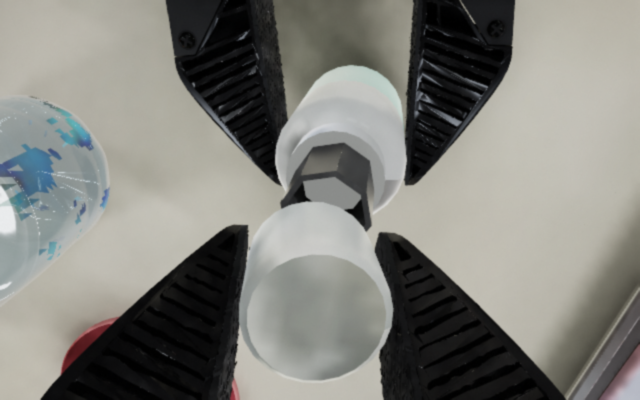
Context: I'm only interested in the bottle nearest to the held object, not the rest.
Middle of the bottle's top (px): (325, 214)
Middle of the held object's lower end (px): (311, 261)
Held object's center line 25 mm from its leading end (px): (316, 315)
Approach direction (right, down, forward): [0.11, -0.36, 0.93]
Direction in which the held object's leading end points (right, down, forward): [-0.05, -0.28, 0.96]
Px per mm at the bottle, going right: 4.3
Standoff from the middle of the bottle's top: 12.5 mm
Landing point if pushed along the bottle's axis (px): (317, 237)
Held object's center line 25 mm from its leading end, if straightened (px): (293, 326)
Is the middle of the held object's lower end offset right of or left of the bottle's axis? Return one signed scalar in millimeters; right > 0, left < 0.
-0.3
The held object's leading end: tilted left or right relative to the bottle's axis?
Left
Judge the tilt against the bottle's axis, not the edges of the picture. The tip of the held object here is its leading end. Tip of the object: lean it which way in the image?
Right
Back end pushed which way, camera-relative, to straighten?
Away from the camera.
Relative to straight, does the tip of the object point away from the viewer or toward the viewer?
away
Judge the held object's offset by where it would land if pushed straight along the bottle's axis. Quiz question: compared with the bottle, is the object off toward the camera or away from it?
Away from it
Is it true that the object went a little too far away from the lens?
Yes
